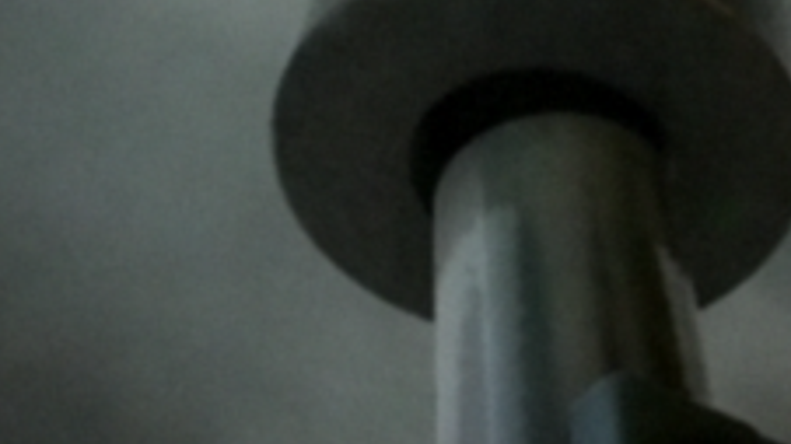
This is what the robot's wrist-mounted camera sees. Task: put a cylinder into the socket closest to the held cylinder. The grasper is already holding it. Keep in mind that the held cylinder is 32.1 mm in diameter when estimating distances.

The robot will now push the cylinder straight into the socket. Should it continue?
No. Tilt the cylinder's tail end 7° left, pivoting on its leading end. Move the cylinder 2 mm left. Then guide it straight in.
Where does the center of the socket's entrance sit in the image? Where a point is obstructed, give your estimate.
x=541, y=172
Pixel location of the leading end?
x=554, y=199
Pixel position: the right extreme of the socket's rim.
x=673, y=182
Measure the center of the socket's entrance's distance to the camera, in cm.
18.7 cm
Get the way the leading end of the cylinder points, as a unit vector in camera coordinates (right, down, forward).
[-0.12, -0.66, 0.74]
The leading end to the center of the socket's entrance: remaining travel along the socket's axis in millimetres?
4 mm
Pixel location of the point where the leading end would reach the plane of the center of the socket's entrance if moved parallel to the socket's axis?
x=555, y=180
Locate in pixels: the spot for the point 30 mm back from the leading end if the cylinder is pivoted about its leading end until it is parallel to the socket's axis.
x=541, y=374
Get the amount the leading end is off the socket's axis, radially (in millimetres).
2 mm
